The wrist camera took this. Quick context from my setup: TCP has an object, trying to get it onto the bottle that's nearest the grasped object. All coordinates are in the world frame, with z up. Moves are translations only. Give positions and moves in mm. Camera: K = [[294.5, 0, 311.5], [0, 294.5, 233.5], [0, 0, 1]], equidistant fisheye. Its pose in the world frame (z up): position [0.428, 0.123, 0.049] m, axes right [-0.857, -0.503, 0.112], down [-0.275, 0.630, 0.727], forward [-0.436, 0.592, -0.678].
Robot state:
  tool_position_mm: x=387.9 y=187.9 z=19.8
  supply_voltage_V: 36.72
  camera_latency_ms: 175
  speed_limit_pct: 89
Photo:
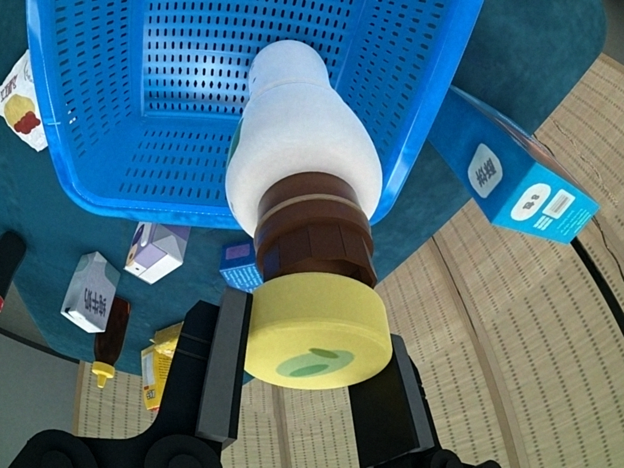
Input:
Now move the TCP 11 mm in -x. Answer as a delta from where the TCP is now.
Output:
x=-11.0 y=0.0 z=0.0
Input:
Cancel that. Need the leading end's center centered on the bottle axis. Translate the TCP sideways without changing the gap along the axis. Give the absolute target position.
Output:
x=385.1 y=186.4 z=19.8
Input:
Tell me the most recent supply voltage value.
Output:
36.72 V
